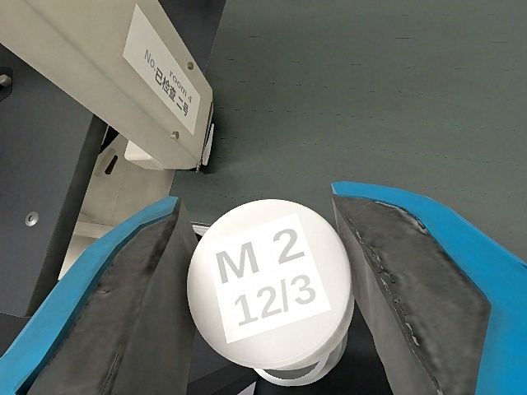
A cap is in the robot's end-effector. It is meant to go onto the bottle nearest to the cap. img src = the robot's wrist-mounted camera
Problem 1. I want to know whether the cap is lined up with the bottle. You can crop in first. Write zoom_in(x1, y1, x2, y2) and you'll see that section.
zoom_in(90, 95, 390, 395)
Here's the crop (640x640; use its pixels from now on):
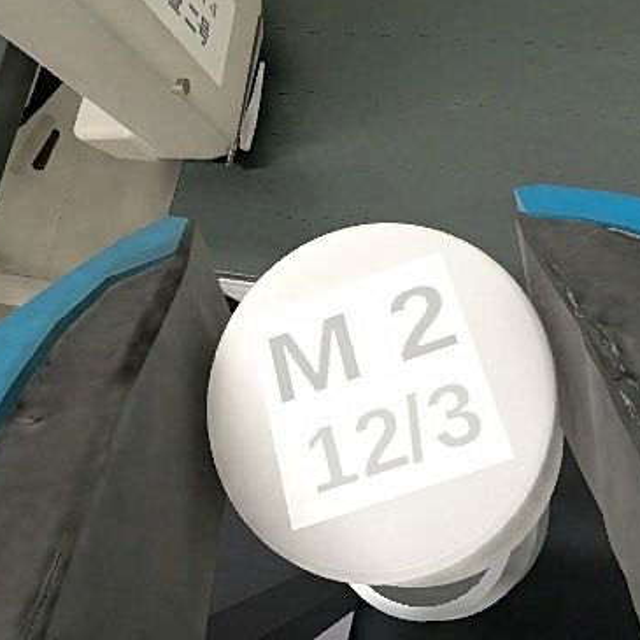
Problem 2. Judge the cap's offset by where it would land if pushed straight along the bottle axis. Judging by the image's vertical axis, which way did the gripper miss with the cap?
Up
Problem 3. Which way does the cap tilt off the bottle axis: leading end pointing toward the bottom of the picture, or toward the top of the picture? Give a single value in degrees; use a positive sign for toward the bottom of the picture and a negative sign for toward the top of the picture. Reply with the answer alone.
7
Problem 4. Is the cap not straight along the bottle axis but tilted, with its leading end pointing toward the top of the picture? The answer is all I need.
no
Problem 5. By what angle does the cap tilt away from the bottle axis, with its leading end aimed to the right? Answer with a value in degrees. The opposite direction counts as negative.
2
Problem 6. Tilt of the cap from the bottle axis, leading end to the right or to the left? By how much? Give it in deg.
right, 2°
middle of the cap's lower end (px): (413, 423)
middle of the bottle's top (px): (417, 514)
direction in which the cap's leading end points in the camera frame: [0.22, 0.42, 0.88]
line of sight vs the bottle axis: 8°
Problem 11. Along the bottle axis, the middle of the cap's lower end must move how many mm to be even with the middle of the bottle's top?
Hard to tell when looking along the axis: about 24 to 39 mm. A look from the side would help.
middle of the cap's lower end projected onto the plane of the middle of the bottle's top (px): (438, 431)
